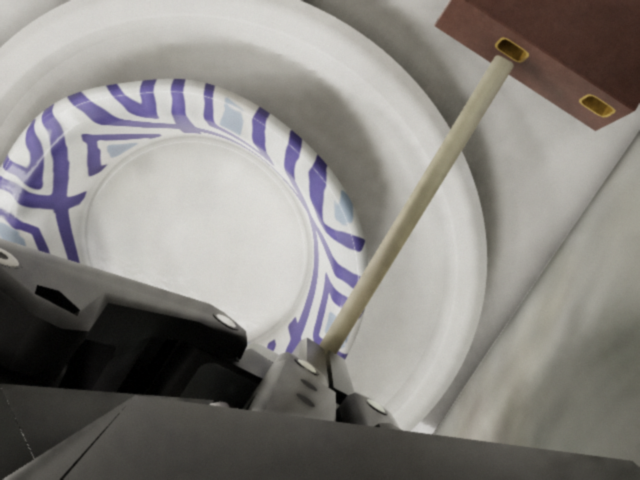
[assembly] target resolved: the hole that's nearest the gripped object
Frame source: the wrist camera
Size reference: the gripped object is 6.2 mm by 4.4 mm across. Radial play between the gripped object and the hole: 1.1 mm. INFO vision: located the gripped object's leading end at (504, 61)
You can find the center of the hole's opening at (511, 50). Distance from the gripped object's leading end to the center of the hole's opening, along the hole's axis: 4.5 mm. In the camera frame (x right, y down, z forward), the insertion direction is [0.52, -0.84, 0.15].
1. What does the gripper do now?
Twist the gripped object 8 degrees clockwise, as seen from its rear end. Then push it straight in.
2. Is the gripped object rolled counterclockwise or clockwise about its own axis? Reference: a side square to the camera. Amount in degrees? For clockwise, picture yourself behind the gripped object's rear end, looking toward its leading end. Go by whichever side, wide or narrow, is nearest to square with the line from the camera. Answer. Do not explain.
0 degrees
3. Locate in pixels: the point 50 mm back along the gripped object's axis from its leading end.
(418, 202)
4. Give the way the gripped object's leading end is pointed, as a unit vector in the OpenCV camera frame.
[0.53, -0.83, 0.15]
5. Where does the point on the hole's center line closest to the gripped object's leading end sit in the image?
(504, 62)
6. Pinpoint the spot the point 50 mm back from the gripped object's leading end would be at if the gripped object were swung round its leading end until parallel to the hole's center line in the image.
(418, 203)
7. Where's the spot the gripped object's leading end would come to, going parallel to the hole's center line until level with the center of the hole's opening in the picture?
(511, 49)
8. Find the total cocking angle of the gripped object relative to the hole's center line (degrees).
0 degrees
